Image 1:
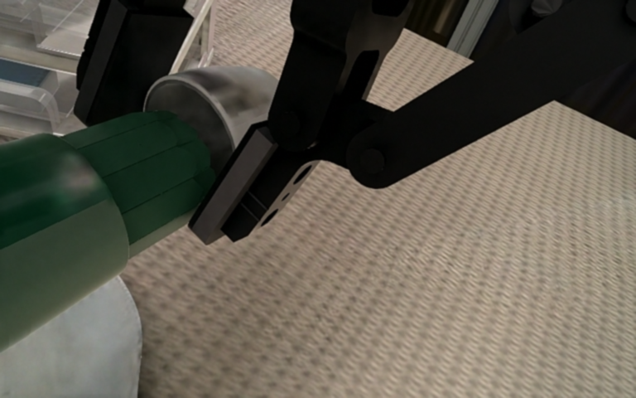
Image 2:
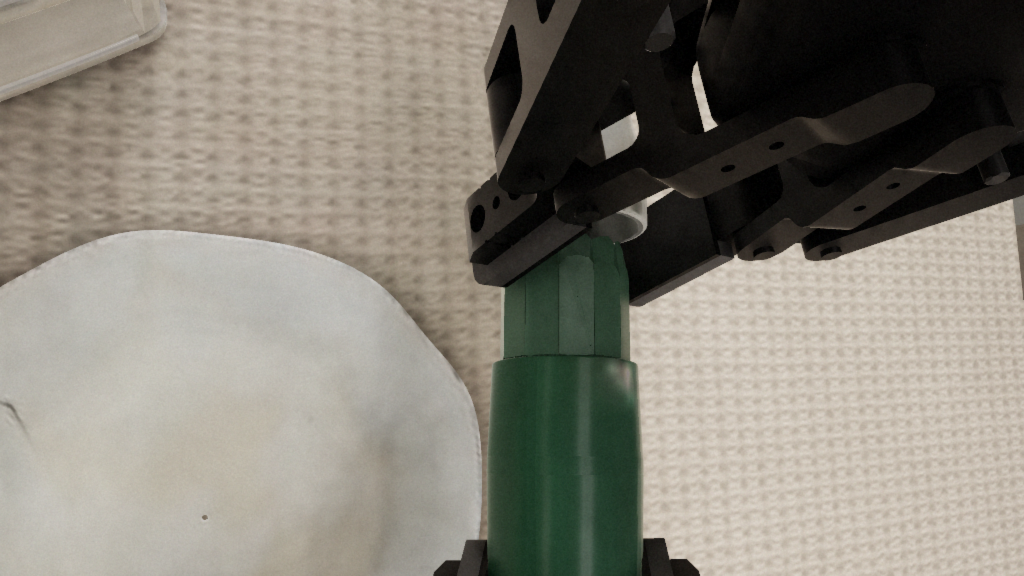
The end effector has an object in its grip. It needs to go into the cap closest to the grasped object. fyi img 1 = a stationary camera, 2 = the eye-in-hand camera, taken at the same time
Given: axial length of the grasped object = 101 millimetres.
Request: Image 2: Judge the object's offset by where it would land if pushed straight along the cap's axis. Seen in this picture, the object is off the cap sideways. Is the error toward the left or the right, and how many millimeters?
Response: Toward the left, 1.9 mm
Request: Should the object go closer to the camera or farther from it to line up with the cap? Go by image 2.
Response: Closer
